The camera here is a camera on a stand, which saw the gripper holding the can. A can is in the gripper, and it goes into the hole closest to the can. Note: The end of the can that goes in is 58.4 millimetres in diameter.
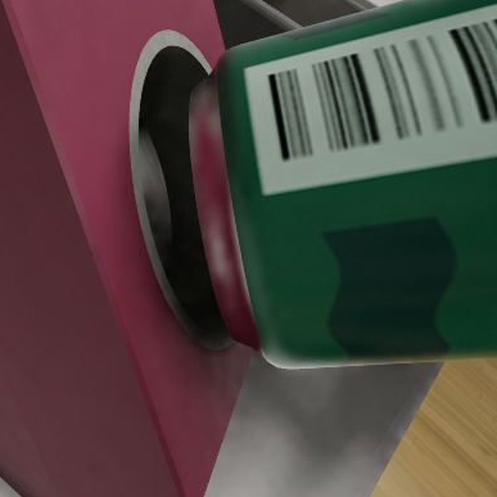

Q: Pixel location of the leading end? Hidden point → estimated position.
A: (216, 213)
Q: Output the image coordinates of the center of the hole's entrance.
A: (206, 188)
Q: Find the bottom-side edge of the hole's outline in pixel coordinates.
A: (229, 329)
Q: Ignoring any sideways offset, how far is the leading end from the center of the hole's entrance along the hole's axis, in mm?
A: 5.3 mm
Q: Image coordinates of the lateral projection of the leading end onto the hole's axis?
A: (230, 184)
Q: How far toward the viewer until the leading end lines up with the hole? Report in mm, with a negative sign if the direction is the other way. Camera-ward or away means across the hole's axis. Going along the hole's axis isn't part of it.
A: -11.7
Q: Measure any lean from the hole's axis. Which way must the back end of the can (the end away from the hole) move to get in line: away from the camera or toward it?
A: Toward it
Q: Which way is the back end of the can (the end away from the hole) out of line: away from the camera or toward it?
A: Away from the camera
